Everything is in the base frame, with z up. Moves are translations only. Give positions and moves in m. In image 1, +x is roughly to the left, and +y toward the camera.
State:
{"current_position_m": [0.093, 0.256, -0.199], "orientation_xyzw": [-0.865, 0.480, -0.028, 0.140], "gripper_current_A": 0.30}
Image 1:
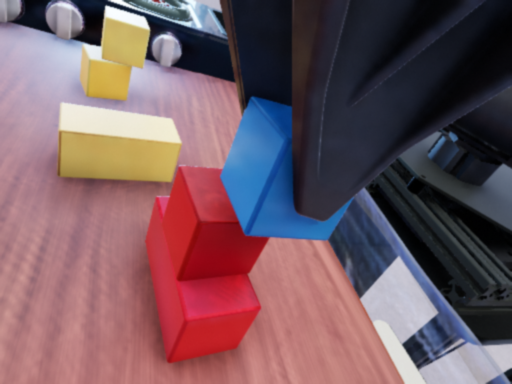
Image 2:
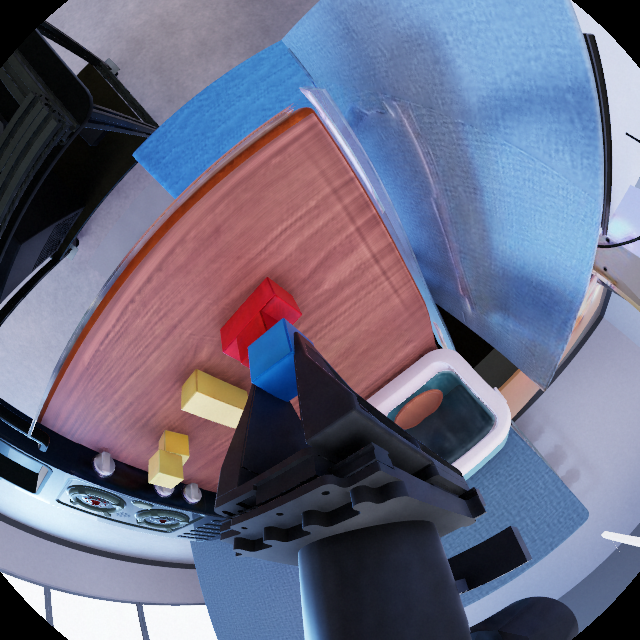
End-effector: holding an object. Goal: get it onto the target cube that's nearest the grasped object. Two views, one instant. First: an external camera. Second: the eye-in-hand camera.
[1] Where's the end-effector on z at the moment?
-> -0.199
